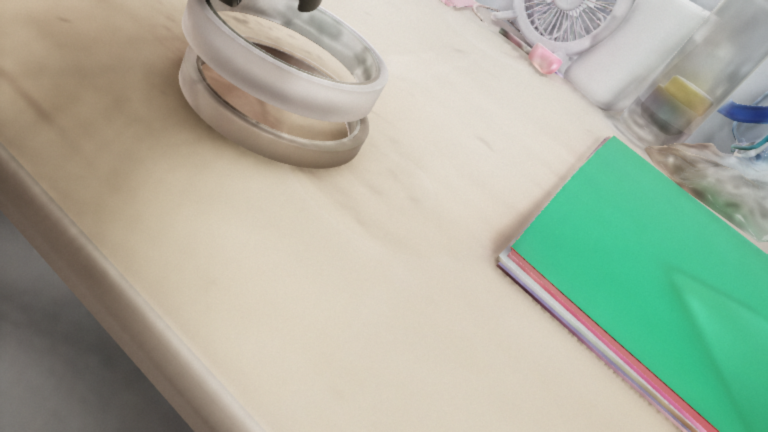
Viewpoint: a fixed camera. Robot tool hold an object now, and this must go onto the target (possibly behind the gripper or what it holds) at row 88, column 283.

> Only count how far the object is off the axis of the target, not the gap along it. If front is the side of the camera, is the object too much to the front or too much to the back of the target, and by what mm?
Too much to the back, 14.9 mm.
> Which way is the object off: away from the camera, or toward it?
away
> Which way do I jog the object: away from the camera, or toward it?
toward
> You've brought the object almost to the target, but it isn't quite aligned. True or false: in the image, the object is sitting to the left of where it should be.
True
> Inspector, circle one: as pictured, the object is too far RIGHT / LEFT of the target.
Left
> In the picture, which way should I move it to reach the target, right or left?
right
